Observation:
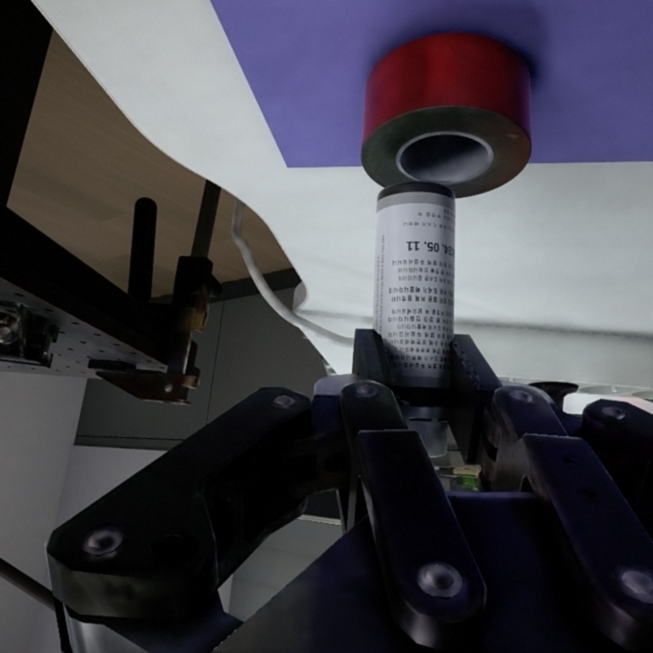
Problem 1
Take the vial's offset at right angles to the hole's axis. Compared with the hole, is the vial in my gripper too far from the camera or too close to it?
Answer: It's too close to the camera.
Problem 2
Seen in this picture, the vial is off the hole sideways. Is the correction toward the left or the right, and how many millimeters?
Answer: Toward the right, 8 mm
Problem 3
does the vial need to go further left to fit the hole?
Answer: no
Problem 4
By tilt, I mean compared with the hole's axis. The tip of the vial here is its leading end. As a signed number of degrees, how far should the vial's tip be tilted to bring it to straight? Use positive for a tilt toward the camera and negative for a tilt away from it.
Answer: -9°
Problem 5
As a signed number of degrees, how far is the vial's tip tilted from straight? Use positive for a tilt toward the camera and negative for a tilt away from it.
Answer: +9°
